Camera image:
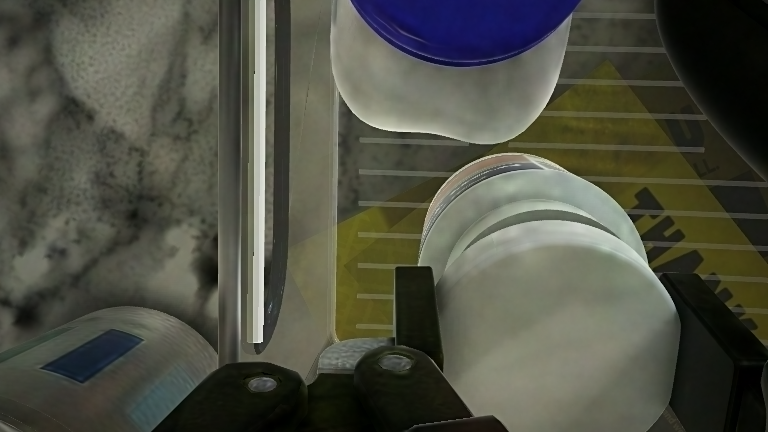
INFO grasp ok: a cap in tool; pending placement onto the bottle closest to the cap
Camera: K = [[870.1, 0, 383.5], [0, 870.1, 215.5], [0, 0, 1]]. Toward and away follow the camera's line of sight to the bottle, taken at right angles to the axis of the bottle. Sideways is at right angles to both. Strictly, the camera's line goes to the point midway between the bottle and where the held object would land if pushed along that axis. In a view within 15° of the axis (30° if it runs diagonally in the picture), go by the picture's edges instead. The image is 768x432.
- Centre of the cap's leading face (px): (544, 334)
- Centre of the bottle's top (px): (545, 311)
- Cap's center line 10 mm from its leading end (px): (553, 360)
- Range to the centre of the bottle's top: 17.6 cm
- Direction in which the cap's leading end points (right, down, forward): [0.01, -0.33, 0.95]
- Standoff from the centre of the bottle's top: 7 mm
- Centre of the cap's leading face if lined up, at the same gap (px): (549, 320)
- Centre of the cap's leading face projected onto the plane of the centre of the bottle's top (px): (540, 325)
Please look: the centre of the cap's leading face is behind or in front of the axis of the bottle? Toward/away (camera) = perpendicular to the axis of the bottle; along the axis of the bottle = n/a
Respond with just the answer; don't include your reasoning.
Behind
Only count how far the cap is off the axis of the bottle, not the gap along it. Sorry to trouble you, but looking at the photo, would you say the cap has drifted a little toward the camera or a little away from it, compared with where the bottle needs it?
away
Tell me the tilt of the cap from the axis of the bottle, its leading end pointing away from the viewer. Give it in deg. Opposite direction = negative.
-11
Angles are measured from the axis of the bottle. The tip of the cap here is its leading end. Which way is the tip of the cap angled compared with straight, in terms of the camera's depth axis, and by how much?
Toward the camera, 11°
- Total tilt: 11°
